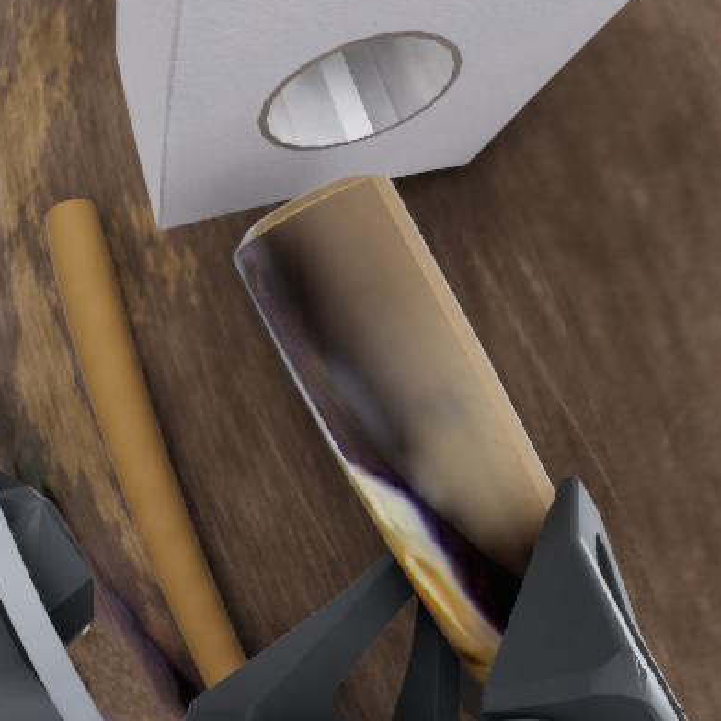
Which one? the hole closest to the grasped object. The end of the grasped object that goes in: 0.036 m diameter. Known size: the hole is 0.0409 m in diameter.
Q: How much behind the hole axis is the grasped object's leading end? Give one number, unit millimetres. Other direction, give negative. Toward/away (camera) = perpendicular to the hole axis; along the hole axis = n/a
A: 0
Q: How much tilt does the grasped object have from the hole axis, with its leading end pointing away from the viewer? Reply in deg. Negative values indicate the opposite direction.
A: -13
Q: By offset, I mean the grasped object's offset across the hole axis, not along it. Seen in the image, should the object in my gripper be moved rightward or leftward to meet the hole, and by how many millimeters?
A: Rightward, 19 mm
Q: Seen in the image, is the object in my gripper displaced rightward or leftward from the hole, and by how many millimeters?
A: Leftward, 19 mm
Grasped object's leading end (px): (303, 204)
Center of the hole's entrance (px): (362, 96)
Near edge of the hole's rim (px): (351, 46)
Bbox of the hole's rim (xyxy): [267, 36, 453, 146]
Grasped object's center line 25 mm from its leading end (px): (362, 314)
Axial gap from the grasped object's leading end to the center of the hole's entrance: 18 mm
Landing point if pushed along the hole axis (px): (277, 127)
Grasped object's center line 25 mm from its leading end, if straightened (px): (345, 320)
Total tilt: 15°
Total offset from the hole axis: 19 mm
